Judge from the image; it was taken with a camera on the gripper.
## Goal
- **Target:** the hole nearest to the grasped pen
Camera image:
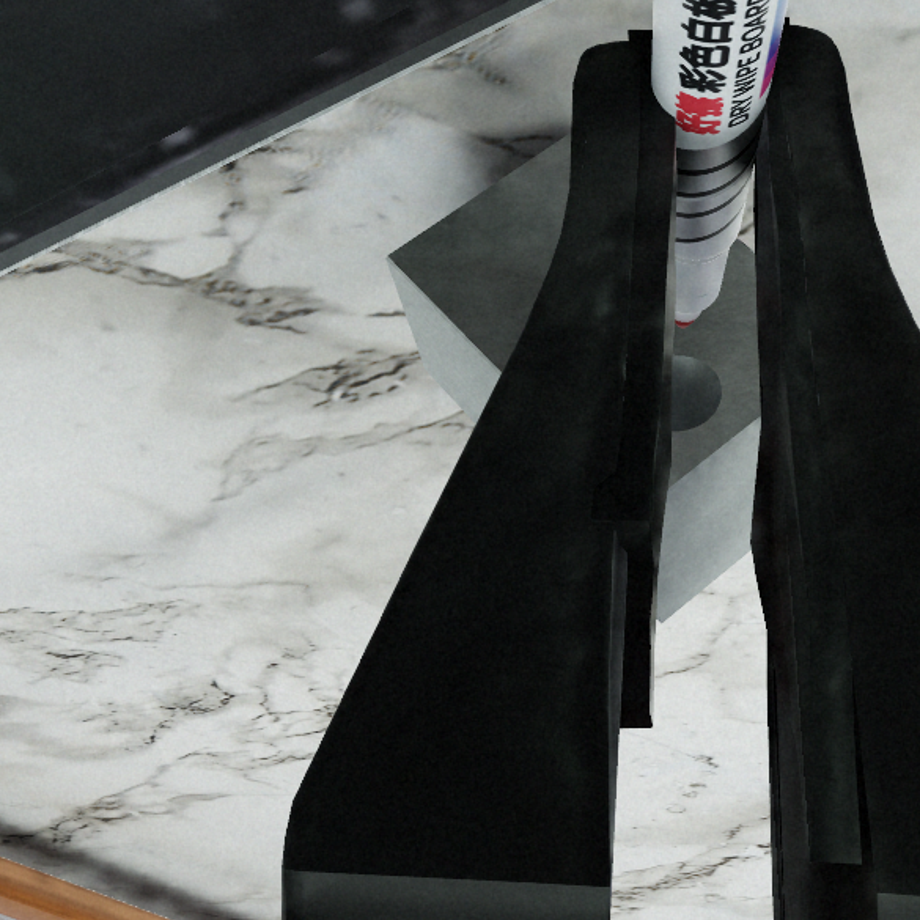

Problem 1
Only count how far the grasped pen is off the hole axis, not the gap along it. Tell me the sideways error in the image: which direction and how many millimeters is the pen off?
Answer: Right, 2.3 mm
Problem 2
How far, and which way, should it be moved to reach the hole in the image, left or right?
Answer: 2.3 mm left
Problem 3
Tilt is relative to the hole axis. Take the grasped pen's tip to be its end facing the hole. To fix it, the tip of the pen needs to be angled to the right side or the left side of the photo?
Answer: It needs to be angled to the right side.
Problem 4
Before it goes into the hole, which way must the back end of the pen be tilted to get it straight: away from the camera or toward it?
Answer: The back end must be tilted 20° away from the camera.
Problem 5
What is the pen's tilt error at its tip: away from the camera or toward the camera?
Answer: The tip is off by 20° away from the camera.
